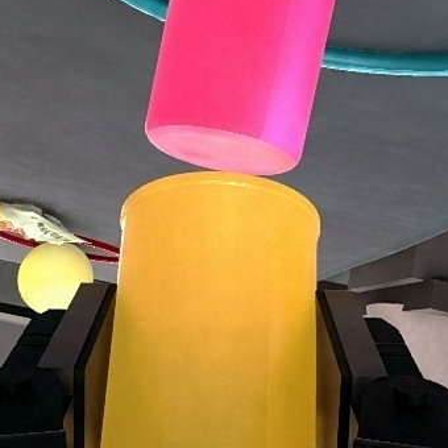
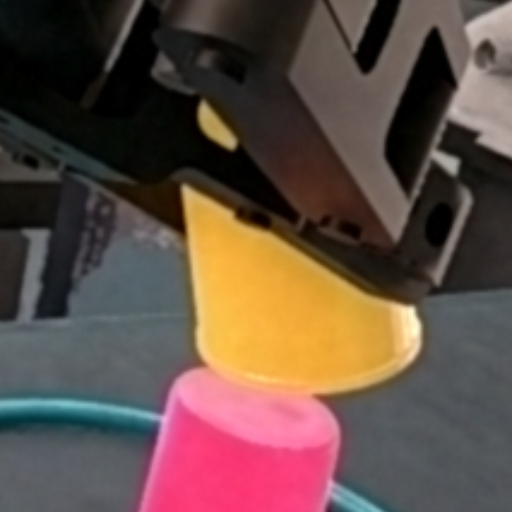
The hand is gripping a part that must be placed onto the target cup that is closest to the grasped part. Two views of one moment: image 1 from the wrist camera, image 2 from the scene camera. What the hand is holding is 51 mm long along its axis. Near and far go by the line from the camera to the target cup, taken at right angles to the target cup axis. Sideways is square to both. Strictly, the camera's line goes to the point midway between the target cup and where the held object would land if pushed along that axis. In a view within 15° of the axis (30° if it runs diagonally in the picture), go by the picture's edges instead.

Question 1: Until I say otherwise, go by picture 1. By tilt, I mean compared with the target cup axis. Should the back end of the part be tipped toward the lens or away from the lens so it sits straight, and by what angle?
Away from the lens, 18°
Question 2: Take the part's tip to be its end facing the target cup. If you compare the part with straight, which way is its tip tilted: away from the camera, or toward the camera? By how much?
Away from the camera, 18 degrees
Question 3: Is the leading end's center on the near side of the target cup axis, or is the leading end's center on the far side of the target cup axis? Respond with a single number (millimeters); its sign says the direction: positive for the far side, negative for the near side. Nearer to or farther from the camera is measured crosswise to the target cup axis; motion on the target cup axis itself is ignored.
11.5
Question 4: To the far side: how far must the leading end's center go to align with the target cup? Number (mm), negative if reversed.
-11.5
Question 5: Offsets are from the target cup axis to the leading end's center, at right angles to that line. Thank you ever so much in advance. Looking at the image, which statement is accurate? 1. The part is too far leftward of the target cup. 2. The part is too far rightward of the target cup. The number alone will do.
2
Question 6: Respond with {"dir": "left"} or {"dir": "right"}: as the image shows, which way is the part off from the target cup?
{"dir": "right"}
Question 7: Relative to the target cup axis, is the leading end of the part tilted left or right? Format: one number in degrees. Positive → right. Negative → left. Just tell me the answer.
-7
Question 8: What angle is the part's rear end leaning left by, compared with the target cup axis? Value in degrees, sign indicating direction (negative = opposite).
-7
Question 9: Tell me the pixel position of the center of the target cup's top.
(220, 154)
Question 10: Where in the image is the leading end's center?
(220, 221)
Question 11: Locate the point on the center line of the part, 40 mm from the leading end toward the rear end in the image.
(208, 441)
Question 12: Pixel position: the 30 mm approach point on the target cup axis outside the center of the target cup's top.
(185, 323)
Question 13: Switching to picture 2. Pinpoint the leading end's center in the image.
(305, 337)
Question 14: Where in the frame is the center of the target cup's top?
(256, 401)
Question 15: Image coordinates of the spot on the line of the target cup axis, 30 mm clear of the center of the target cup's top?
(294, 239)
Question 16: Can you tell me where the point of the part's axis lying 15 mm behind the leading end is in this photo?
(297, 260)
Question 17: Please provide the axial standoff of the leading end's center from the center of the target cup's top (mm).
9.7 mm
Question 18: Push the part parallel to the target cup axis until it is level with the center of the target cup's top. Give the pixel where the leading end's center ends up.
(293, 386)
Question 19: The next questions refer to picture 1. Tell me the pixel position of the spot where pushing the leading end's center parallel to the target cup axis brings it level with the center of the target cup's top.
(230, 172)
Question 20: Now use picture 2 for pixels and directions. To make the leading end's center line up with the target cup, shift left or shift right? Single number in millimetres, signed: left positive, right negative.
5.3
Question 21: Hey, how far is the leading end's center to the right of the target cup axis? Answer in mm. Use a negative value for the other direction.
5.3
